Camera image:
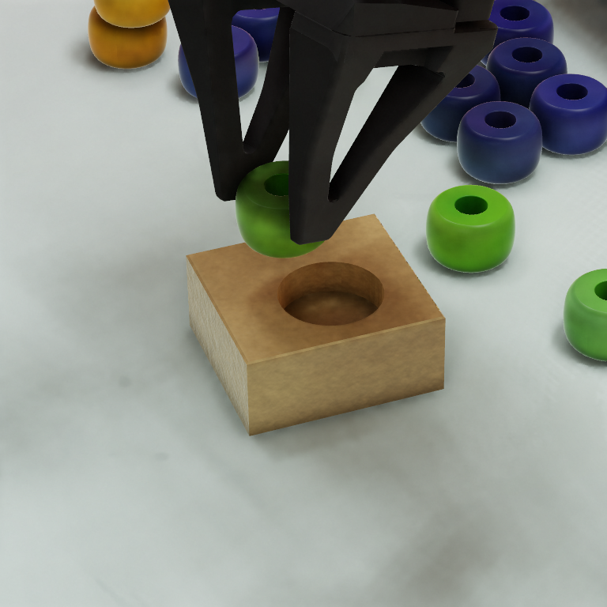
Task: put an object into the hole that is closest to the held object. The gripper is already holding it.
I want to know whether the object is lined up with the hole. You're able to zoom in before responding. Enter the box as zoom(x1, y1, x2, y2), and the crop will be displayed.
zoom(130, 100, 430, 400)
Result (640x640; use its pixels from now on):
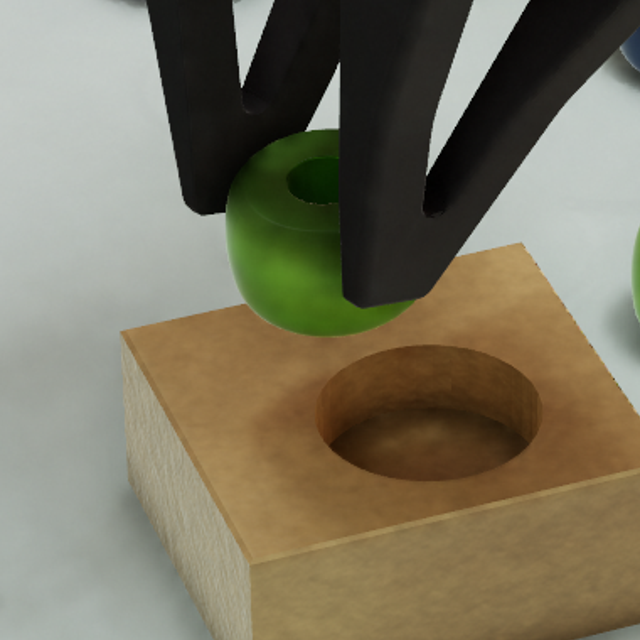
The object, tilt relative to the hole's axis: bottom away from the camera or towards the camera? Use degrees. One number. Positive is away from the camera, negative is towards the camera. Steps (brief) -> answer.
If it were straight, the object would be seen about 55° from end-on
It's seen about 51° from end-on
Its back end leans 55 - 51 = 4° towards the camera, so its bottom points away from the camera
Answer: 4
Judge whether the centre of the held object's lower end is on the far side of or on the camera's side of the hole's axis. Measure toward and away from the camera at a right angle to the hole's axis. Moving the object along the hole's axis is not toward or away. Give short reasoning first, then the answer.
Bottom at (333, 285), hole at (428, 411)
Gap along the axis ≈ 17.0 mm
Pushed straight in, it lands at (336, 383)
Its miss has a component of 30.0 px away from the camera
Scale that way ≈ 4.25 px/mm
Offset = 30.0 / 4.25 = 7.1 mm
Answer: Far side
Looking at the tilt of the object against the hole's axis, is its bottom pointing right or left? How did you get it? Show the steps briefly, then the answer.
Bottom at (333, 285)
10 mm back along its center line: (329, 228)
If it were straight, that would be at (332, 225)
The difference has a component of 3.1 px left
At about 7.26 px/mm, that's 3.1 / 7.26 = 0.4 mm
Its back end leans asin(0.4 / 10) = 2° that way, so its bottom points right
Answer: Right
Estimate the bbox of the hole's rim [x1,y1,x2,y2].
[315, 345, 542, 481]
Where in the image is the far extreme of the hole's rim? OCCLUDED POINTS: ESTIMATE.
(426, 344)
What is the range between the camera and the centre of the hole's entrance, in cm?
73.1 cm
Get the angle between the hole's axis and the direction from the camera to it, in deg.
53°
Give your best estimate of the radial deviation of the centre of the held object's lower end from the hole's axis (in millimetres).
14.7 mm
